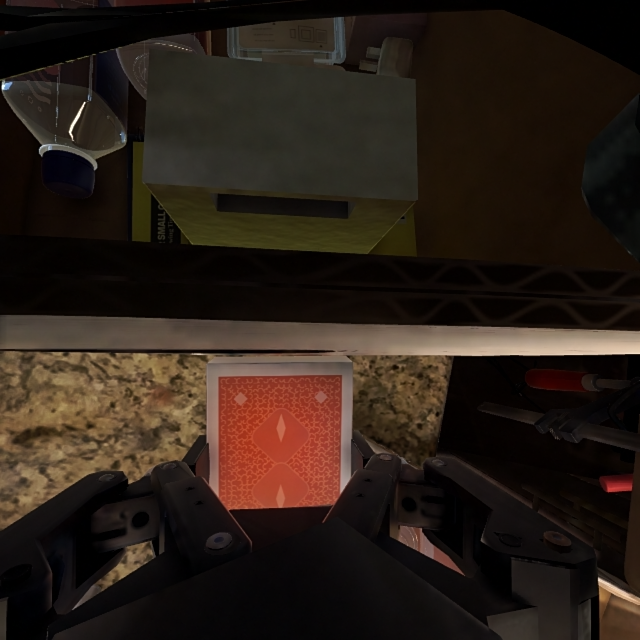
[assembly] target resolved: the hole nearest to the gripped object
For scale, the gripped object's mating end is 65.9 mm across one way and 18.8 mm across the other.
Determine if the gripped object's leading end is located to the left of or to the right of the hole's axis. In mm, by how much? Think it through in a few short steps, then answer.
Leading end at (281, 359), hole at (284, 206)
Gap along the axis ≈ 74.1 mm
Pushed straight in, it lands at (284, 208)
Its miss has a component of 0.3 px to the left
Scale that way ≈ 2.05 px/mm
Offset = 0.3 / 2.05 = 0.1 mm
Final answer: 0.1 mm left
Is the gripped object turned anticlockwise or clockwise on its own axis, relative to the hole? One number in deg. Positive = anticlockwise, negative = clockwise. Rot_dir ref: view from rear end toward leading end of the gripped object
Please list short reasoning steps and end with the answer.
Across its leading end, its midline runs from (210, 359) to (349, 358)
Matched to the hole, that would run from (209, 360) to (349, 358)
So it's rolled about 1° anticlockwise
Final answer: 1
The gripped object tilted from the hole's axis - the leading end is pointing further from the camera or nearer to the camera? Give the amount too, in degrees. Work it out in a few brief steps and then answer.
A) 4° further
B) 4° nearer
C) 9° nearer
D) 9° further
If it were straight, the gripped object would be seen about 91° from end-on
It's seen about 100° from end-on
Its rear end leans 100 - 91 = 9° further from the camera, so its leading end points nearer to the camera
Final answer: C
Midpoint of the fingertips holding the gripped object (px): (281, 447)
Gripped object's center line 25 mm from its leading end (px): (281, 411)
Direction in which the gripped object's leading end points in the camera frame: [0.01, -1.00, -0.06]
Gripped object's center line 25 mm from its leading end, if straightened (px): (280, 413)
